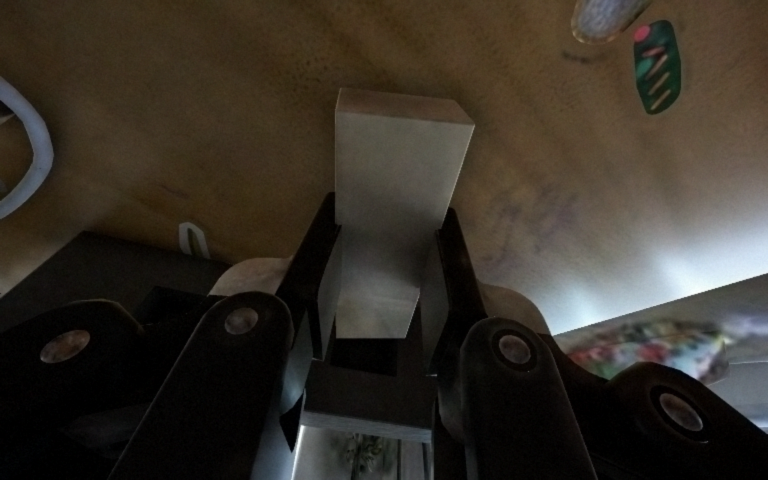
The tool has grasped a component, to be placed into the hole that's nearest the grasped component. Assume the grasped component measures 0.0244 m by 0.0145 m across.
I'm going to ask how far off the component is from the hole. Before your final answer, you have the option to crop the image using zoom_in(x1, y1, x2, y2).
zoom_in(280, 20, 650, 390)
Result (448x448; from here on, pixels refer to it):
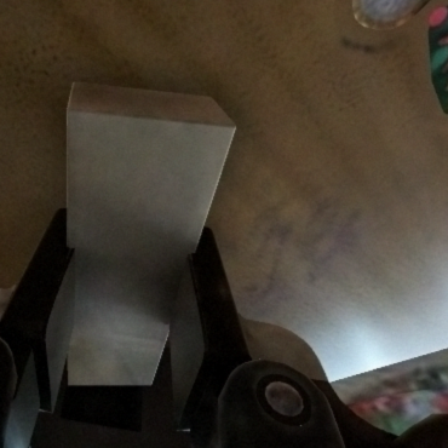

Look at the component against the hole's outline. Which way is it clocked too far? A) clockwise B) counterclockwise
B

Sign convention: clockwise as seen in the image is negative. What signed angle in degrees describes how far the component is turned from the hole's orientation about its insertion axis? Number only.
7

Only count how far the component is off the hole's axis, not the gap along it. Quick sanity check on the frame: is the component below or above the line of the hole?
Above

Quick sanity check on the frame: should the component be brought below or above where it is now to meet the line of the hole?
Below

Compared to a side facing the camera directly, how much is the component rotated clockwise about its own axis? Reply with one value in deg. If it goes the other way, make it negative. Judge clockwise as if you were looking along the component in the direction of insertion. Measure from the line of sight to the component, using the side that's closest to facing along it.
-9

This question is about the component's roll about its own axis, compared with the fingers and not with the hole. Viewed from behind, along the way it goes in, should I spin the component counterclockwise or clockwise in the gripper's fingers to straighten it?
clockwise

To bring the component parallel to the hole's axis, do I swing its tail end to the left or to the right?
right

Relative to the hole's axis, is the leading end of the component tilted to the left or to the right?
right

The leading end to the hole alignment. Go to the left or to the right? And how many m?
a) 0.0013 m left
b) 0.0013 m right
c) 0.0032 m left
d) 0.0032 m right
d

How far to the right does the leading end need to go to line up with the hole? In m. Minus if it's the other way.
0.0032

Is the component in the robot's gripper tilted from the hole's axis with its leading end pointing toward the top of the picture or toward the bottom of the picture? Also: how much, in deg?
5 deg down

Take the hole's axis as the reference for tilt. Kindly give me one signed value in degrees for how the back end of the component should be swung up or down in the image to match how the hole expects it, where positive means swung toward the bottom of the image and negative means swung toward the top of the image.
+5°
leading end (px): (109, 363)
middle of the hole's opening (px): (104, 398)
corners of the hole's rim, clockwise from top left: (69, 367), (142, 382), (141, 432), (59, 417)
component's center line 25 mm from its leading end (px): (117, 310)
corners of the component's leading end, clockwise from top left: (70, 343), (146, 344), (151, 386), (67, 386)
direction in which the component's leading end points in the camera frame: [-0.11, 0.74, 0.66]
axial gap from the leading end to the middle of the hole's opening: 0.0177 m
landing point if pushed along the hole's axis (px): (95, 386)
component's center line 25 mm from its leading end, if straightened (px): (136, 319)
